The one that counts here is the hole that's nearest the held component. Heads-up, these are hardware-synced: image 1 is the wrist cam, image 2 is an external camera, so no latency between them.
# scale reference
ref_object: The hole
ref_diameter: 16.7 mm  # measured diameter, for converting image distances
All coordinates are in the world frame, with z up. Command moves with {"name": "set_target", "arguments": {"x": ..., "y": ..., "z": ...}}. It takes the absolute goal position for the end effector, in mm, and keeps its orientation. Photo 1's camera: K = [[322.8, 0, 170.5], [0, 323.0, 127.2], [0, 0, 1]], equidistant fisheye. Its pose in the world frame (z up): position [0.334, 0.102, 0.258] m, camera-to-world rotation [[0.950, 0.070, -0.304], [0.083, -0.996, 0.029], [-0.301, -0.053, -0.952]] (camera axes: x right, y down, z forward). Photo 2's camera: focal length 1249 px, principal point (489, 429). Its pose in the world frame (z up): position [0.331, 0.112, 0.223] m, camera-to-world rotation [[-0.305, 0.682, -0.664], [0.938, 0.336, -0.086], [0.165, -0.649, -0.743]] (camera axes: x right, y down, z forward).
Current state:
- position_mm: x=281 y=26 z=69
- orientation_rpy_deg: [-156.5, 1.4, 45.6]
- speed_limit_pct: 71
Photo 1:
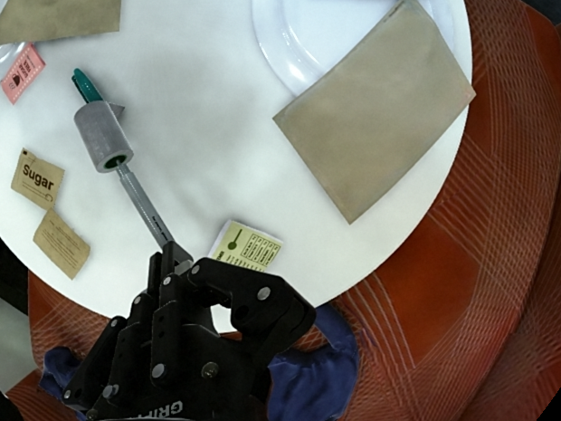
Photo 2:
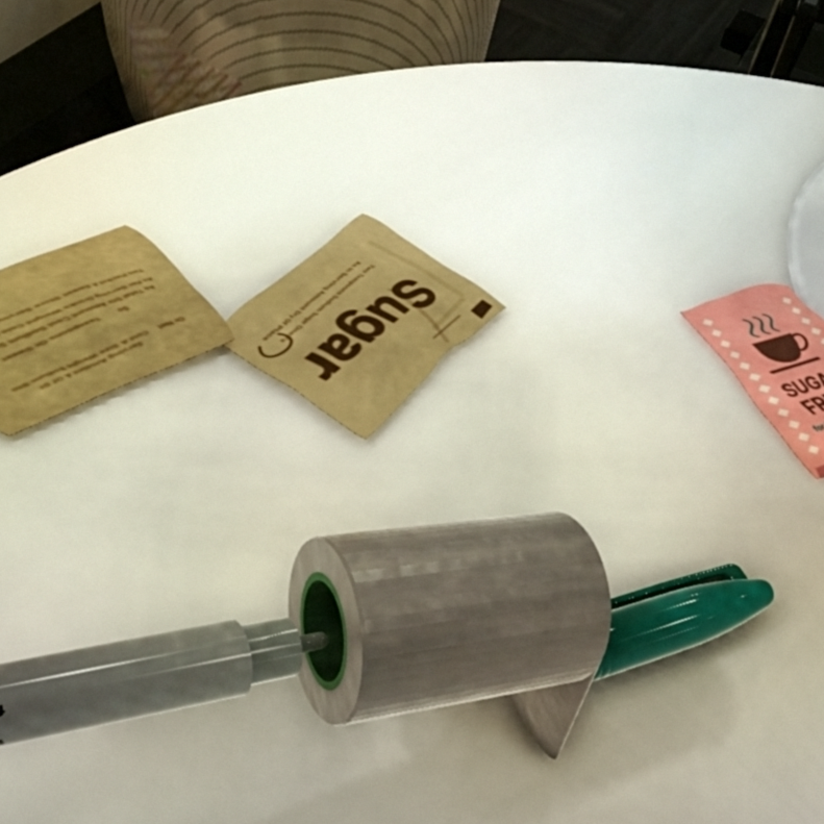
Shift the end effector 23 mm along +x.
{"name": "set_target", "arguments": {"x": 304, "y": 26, "z": 69}}
